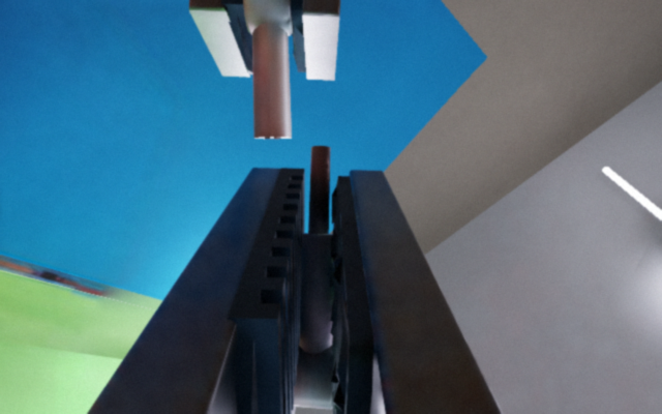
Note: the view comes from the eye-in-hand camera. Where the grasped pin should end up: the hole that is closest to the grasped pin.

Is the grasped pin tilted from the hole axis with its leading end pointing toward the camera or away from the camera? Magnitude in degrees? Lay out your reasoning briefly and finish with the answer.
Leading end at [321, 145]
30 mm back along its center line: [316, 325]
If it were straight, that would be at [315, 319]
The difference has a component of 7.1 px toward the camera
At about 2.14 px/mm, that's 7.1 / 2.14 = 3.3 mm
Its rear end leans asin(3.3 / 30) = 6° that way, so its leading end points away from the camera
Answer: away, 6 degrees
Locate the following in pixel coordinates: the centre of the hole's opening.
[273, 137]
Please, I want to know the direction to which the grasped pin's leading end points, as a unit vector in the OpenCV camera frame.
[0.03, -1.00, 0.03]
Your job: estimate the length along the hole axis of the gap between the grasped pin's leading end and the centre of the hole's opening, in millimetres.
1.3 mm
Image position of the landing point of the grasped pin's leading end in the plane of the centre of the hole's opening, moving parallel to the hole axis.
[321, 138]
